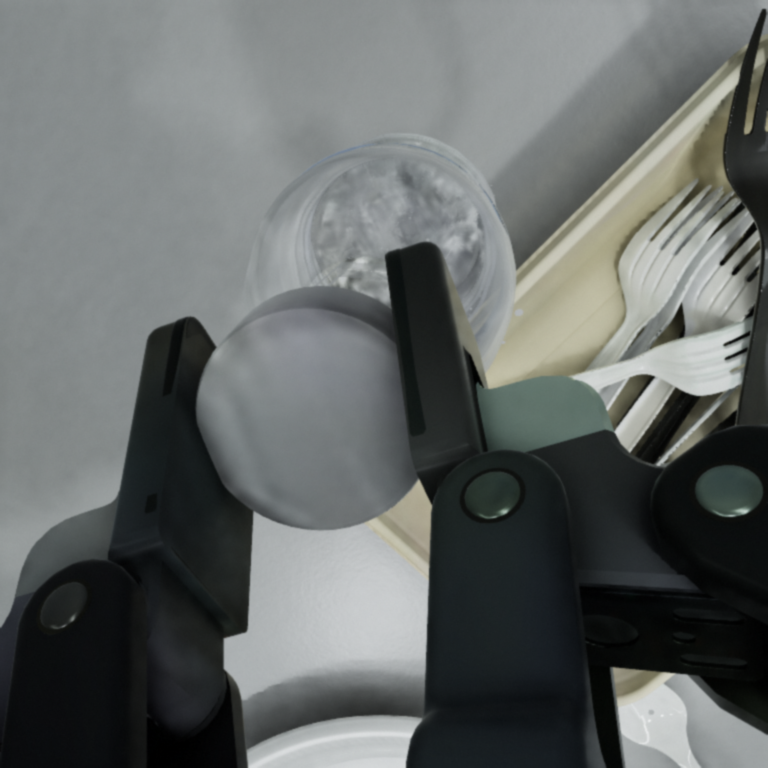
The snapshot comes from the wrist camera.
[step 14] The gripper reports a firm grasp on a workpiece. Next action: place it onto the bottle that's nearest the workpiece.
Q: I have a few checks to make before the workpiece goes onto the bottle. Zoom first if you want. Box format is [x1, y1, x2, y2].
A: [120, 160, 470, 510]
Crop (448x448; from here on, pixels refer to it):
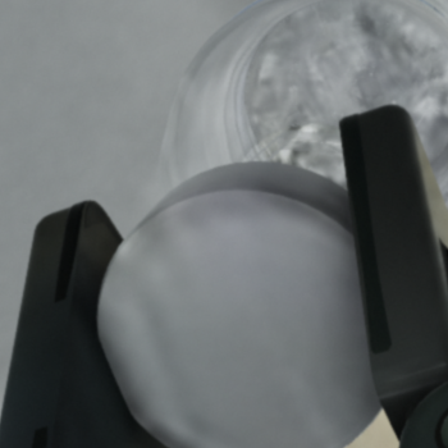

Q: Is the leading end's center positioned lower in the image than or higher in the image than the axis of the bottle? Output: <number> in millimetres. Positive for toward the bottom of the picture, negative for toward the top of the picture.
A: +0.6

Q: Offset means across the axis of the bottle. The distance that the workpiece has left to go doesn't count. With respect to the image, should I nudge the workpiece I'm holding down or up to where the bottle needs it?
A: up

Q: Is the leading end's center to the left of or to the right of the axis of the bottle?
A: Left

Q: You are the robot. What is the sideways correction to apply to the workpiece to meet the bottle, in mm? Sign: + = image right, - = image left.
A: +1.9 mm

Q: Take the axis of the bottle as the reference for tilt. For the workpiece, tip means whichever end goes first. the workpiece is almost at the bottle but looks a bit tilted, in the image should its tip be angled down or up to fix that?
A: its tip should be angled down.

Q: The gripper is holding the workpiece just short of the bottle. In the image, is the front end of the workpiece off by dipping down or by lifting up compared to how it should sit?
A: up
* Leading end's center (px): (265, 297)
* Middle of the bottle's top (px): (308, 226)
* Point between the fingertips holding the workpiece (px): (254, 228)
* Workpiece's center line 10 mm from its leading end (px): (250, 332)
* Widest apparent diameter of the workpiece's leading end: 283 px
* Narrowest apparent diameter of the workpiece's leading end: 262 px
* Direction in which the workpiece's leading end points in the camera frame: [0.08, -0.32, 0.94]
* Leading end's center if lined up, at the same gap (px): (282, 291)
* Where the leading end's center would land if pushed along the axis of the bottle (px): (294, 231)
